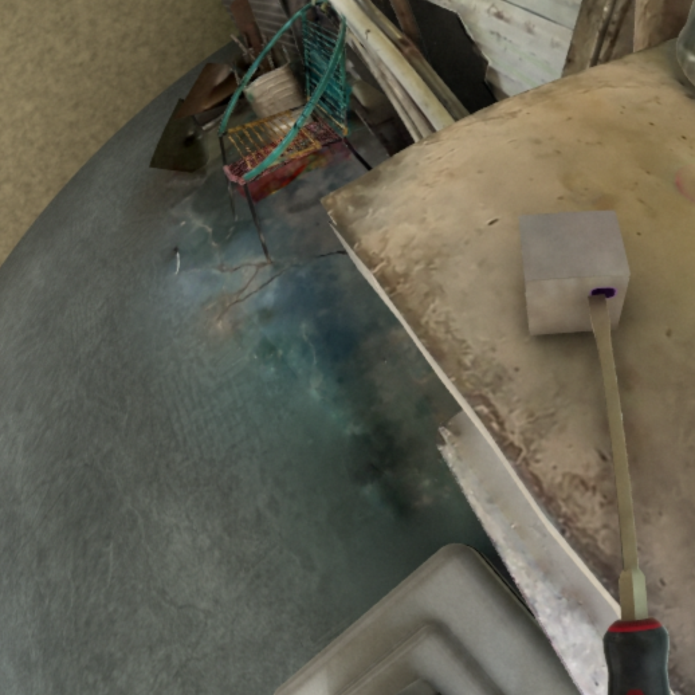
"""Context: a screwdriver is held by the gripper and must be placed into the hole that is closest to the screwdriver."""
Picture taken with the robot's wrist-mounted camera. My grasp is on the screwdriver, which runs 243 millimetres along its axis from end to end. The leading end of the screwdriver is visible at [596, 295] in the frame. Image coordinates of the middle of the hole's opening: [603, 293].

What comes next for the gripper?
Move the screwdriver 3.3 mm right. Then guide it straight in.

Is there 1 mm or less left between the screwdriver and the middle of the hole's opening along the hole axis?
yes
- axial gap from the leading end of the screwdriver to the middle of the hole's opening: 0.6 mm
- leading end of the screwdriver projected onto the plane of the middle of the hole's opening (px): [596, 294]
